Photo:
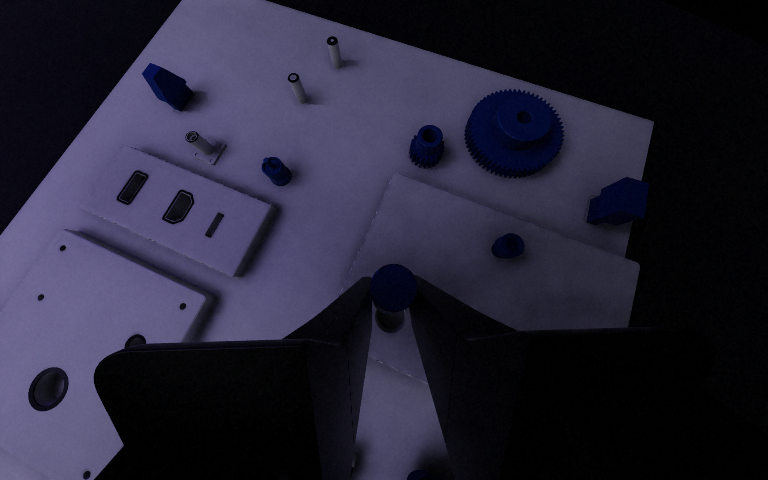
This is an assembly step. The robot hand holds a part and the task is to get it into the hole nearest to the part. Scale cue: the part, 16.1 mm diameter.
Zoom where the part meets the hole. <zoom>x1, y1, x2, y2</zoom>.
<zoom>330, 250, 440, 360</zoom>
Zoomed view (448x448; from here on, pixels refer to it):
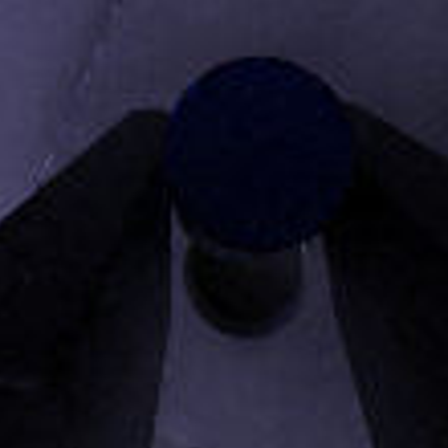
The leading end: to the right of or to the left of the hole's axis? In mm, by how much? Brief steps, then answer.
Leading end at [236, 196], hole at [247, 271]
Gap along the axis ≈ 6.4 mm
Pushed straight in, it lands at [236, 195]
Its miss has a component of 9.9 px to the left
Scale that way ≈ 7.36 px/mm
Offset = 9.9 / 7.36 = 1.3 mm
=> 1.3 mm left
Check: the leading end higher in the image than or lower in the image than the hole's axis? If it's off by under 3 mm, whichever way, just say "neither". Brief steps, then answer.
Leading end at [236, 196], hole at [247, 271]
Gap along the axis ≈ 6.4 mm
Pushed straight in, it lands at [236, 195]
Its miss has a component of 75.9 px toward the top of the picture
Scale that way ≈ 7.63 px/mm
Offset = 75.9 / 7.63 = 9.9 mm
=> Higher
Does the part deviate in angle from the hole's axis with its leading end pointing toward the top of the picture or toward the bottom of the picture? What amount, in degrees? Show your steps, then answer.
Leading end at [236, 196]
30 mm back along its center line: [248, 173]
If it were straight, that would be at [234, 203]
The difference has a component of 29.8 px toward the top of the picture
At about 10.18 px/mm, that's 29.8 / 10.18 = 2.9 mm
Its tail end leans asin(2.9 / 30) = 6° that way, so its leading end points toward the bottom of the picture
=> 6° down
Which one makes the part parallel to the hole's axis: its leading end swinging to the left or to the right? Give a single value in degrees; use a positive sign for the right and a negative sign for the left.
3
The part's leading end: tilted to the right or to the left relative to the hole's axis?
Left
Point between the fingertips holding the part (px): [229, 152]
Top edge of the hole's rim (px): [246, 206]
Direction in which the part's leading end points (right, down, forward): [-0.02, 0.31, 0.95]
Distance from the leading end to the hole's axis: 10.0 mm
